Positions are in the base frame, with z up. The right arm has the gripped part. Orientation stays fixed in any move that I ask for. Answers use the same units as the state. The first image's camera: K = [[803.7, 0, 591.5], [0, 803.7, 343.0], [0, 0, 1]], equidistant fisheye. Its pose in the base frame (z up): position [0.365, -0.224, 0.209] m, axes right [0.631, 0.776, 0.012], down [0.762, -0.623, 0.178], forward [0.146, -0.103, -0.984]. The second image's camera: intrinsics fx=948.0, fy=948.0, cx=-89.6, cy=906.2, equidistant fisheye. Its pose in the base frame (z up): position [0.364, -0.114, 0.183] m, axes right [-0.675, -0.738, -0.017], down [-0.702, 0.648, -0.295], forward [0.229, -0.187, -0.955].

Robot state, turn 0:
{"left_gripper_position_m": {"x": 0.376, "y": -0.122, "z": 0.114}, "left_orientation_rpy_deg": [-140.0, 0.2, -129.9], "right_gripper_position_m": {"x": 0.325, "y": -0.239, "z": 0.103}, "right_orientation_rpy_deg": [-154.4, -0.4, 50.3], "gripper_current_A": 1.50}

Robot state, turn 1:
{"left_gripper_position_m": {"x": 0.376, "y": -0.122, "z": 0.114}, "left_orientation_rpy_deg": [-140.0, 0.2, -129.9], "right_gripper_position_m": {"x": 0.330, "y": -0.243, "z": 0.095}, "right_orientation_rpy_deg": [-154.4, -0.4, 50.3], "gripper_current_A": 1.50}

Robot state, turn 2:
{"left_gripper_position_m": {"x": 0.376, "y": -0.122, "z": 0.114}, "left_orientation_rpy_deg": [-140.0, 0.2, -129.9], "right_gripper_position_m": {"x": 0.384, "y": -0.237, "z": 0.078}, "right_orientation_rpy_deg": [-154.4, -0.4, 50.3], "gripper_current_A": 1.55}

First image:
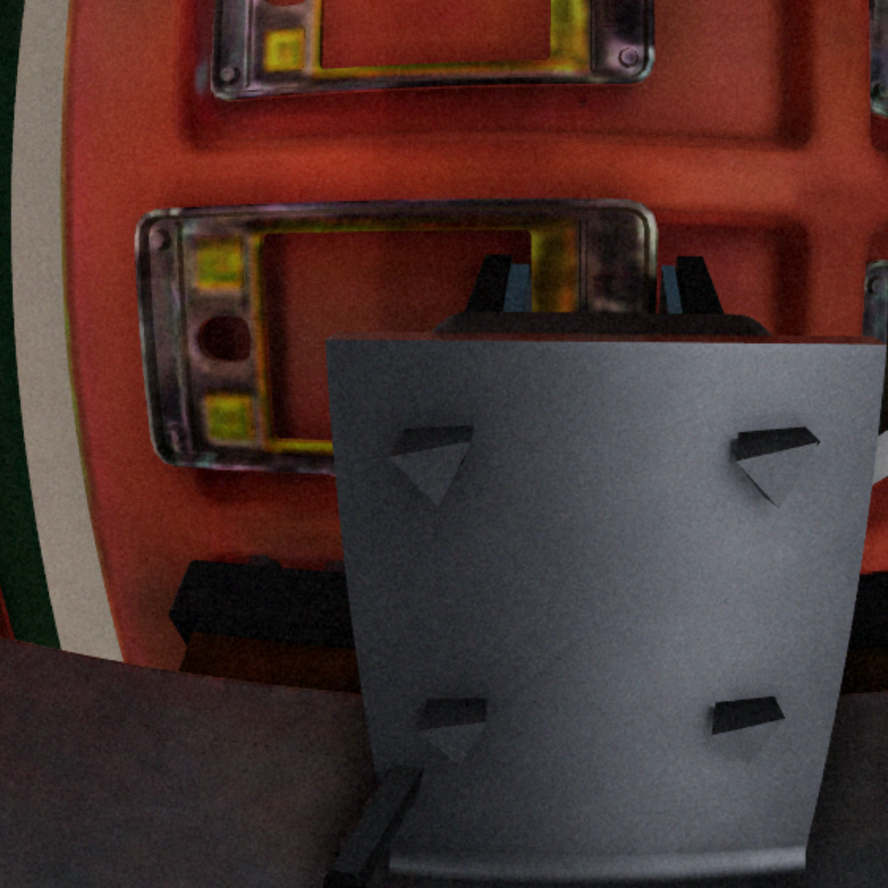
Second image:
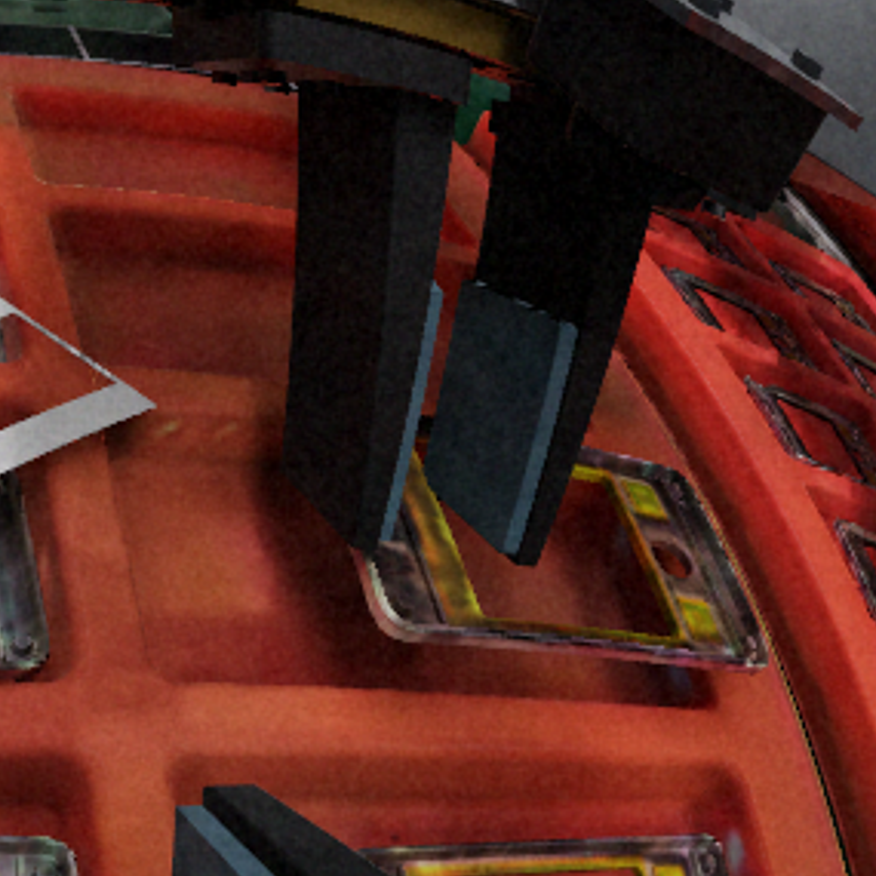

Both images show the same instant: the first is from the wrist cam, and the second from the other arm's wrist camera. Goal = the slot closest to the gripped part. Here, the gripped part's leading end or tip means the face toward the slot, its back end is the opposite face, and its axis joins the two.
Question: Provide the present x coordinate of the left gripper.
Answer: 0.376 m
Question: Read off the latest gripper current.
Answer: 1.55 A
